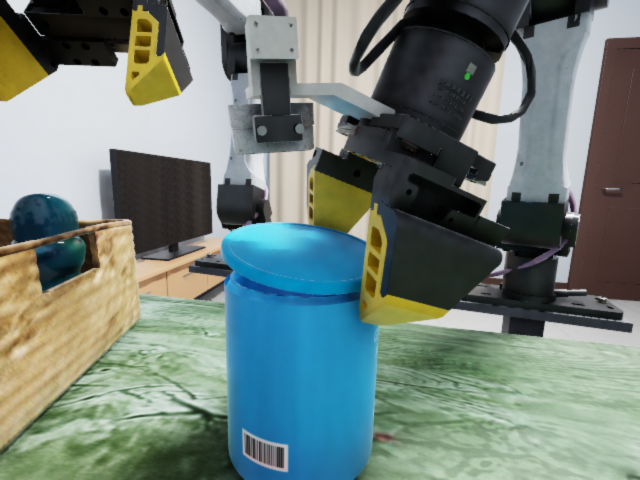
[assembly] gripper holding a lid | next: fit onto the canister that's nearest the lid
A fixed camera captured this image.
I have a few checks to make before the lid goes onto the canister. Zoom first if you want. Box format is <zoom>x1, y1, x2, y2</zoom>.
<zoom>200, 110, 450, 360</zoom>
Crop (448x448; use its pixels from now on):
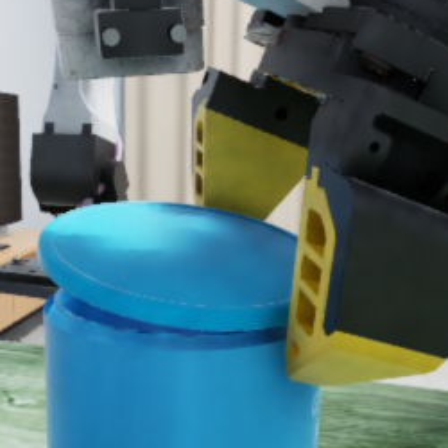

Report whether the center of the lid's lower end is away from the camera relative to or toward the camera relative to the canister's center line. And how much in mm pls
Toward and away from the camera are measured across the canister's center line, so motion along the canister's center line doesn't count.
Hard to tell from this view: probably between 5 mm toward and 5 mm away. A closer look or another angle would help.

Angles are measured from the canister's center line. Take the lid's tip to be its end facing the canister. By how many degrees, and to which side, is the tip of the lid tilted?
7° to the left

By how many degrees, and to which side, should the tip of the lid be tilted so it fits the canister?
7° to the right

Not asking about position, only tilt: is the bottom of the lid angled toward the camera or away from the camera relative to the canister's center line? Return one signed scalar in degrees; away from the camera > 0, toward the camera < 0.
10

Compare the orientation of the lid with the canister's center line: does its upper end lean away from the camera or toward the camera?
toward

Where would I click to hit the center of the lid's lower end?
(188, 259)

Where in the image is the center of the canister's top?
(186, 291)

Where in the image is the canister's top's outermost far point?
(186, 263)

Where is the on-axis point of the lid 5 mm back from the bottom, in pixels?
(190, 245)

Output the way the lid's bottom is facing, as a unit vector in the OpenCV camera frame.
[-0.14, 0.94, 0.32]

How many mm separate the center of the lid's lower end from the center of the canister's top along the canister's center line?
12 mm

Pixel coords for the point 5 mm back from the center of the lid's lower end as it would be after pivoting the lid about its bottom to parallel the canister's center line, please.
(188, 245)

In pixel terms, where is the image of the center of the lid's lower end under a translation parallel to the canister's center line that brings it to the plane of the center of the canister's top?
(187, 291)
